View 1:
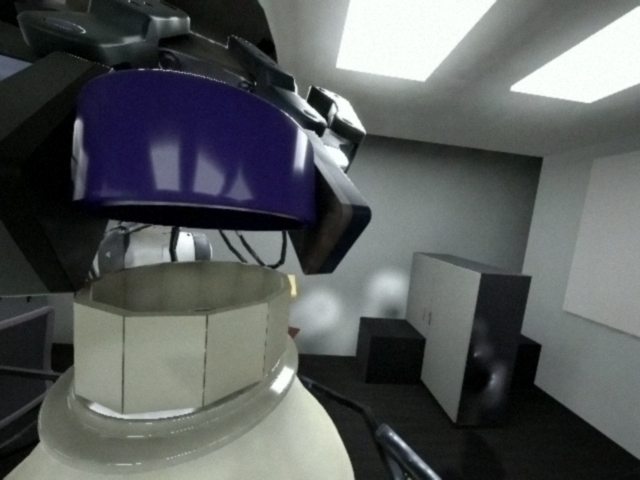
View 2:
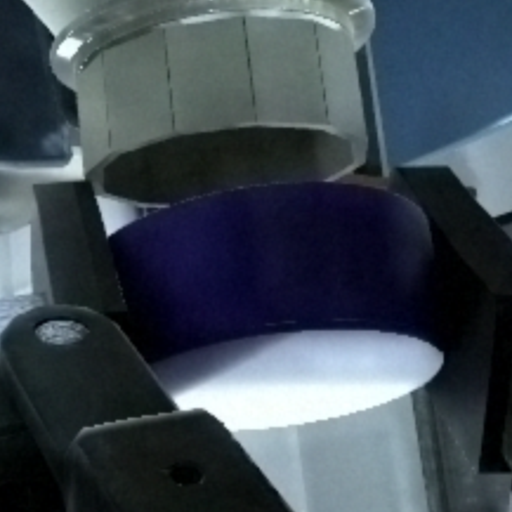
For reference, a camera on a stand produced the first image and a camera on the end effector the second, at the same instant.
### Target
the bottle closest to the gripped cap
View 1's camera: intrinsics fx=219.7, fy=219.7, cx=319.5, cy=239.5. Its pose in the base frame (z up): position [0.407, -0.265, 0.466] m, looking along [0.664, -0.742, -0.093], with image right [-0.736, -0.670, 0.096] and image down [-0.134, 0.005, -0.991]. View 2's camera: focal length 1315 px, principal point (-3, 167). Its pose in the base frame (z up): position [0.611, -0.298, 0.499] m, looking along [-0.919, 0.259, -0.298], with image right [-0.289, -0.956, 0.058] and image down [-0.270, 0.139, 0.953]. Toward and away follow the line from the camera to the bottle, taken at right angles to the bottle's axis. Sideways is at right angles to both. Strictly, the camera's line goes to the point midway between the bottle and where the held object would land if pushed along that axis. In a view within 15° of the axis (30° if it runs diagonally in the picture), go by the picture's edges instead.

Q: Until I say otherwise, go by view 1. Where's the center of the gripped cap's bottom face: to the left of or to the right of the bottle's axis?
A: right
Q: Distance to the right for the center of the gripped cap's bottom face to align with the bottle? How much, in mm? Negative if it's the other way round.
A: -1.9
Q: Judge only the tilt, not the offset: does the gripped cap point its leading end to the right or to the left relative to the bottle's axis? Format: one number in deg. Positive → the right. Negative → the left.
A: 1
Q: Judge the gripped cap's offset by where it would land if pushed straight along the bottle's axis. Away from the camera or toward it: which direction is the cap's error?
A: Away from the camera.
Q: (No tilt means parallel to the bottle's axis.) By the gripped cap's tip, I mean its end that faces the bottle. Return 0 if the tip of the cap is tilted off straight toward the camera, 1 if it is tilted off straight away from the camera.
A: 0
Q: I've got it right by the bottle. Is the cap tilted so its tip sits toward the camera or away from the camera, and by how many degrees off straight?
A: Tip toward the camera, 9°
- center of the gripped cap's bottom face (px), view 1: (217, 224)
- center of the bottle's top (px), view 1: (204, 277)
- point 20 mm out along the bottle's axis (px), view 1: (209, 176)
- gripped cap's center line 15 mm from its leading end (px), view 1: (219, 152)
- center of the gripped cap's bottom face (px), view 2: (253, 251)
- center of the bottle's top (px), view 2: (225, 169)
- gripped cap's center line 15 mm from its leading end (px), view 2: (271, 370)
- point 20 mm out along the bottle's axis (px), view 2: (244, 328)
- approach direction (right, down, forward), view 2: [-0.06, -0.95, 0.30]
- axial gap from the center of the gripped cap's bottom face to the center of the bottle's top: 10.8 mm
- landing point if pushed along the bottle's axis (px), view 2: (243, 166)
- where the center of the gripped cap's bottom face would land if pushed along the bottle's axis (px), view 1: (214, 275)
